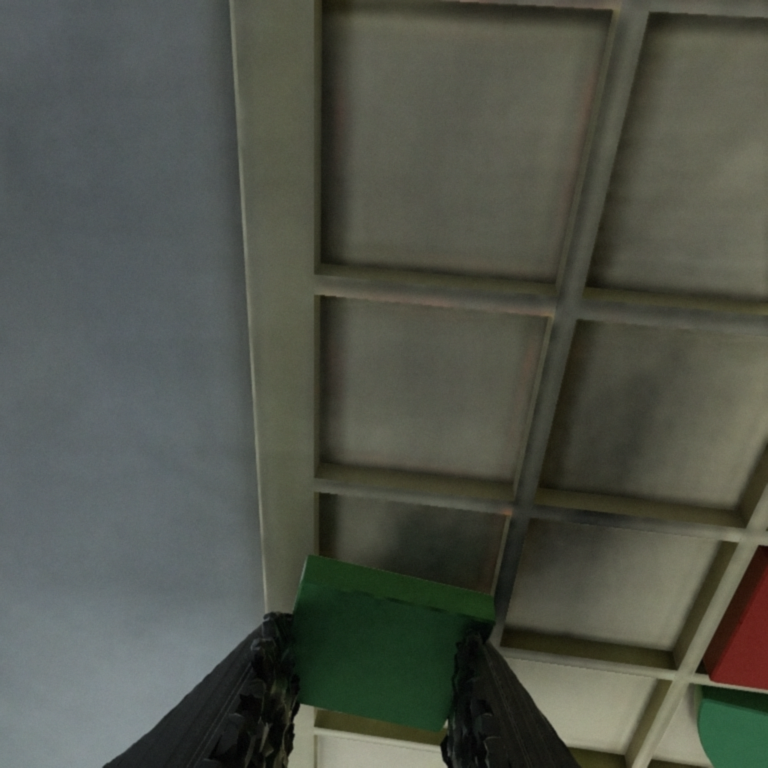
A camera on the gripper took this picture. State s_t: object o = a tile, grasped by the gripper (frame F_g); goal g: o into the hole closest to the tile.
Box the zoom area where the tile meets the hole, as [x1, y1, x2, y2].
[220, 368, 620, 768]
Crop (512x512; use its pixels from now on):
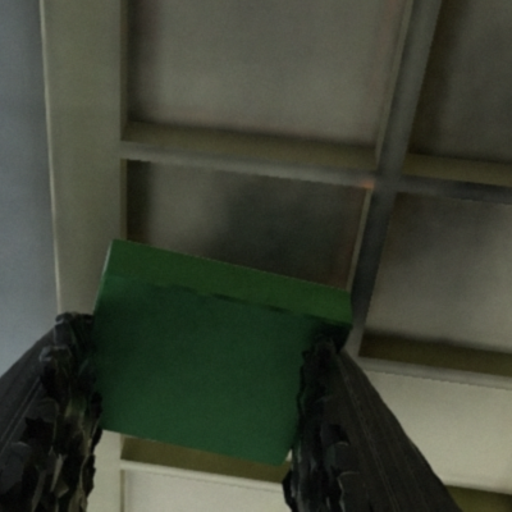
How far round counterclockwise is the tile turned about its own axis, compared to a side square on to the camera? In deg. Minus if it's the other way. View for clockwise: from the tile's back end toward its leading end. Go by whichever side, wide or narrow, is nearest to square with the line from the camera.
-10
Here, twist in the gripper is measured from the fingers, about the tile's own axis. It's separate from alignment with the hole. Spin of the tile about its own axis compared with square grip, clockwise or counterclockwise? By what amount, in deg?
Clockwise, 11°
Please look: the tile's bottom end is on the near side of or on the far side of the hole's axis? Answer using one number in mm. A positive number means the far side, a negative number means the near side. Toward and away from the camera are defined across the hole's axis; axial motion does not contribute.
5.6
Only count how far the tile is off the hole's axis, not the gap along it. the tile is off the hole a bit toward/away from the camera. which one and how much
away, 5.6 mm
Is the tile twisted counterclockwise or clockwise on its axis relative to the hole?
Clockwise
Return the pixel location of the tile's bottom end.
[204, 340]
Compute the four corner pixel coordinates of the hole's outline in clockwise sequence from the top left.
[118, 155], [374, 187], [339, 355], [119, 324]
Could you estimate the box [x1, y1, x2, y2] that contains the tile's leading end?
[73, 235, 352, 430]
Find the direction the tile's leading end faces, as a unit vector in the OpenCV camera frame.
[0.07, -0.51, 0.86]
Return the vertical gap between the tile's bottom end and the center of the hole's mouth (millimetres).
7.0 mm
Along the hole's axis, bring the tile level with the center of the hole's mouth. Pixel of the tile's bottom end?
[211, 291]
